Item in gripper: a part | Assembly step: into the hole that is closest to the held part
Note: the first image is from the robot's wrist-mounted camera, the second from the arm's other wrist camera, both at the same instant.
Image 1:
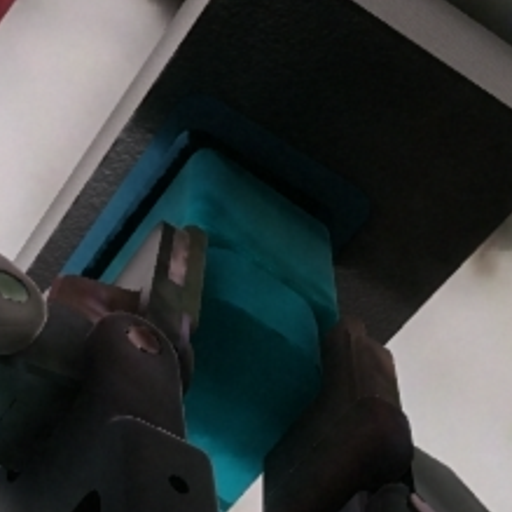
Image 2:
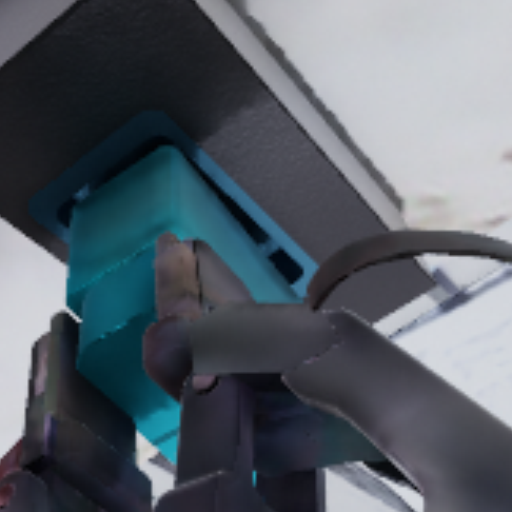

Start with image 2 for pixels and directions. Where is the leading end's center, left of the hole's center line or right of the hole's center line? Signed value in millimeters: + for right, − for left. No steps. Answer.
+1
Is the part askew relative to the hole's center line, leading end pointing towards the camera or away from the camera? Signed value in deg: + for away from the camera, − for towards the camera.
+9
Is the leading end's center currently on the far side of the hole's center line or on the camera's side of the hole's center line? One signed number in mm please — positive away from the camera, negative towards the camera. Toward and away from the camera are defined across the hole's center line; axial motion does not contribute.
-1
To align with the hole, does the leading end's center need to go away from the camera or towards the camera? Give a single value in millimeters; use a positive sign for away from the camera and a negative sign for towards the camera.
+1
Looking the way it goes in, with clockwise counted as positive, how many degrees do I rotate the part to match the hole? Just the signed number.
-3
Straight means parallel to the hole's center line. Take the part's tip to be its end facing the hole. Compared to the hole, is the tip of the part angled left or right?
Right.
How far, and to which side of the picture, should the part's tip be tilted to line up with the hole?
6° to the left
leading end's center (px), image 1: [176, 307]
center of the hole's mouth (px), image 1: [176, 287]
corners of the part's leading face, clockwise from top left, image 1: [203, 139], [337, 233], [152, 455], [24, 377]
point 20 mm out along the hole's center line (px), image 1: [163, 345]
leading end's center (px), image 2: [193, 261]
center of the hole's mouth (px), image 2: [187, 246]
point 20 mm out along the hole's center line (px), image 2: [200, 298]
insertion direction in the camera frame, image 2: [-0.17, -0.71, 0.68]
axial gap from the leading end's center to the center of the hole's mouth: 7 mm
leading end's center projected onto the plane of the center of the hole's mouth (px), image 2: [189, 243]
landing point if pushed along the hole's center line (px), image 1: [180, 287]
